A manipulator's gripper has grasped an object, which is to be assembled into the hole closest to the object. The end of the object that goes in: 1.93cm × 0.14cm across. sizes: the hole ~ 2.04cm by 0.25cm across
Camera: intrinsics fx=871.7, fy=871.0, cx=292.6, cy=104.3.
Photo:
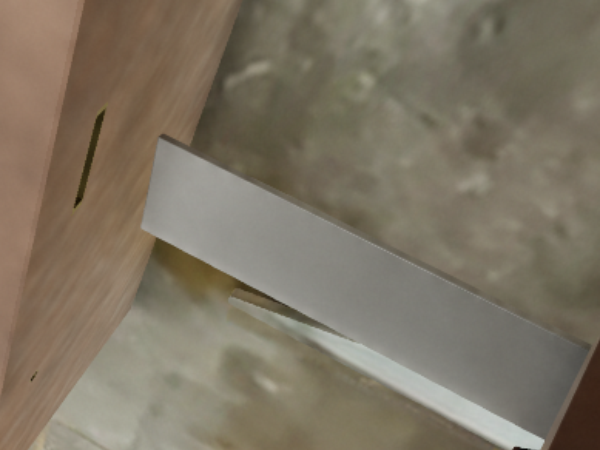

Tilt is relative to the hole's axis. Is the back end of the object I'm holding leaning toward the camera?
Yes.
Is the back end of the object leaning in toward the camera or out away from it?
toward
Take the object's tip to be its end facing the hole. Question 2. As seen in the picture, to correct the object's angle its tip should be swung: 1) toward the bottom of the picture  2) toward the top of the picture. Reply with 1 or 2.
2
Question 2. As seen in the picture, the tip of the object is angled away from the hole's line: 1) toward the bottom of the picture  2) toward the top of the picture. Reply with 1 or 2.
1
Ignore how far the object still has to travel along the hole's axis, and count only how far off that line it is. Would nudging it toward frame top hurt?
Yes
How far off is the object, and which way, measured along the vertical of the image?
2 mm toward the top
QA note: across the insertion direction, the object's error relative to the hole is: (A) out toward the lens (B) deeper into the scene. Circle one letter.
B
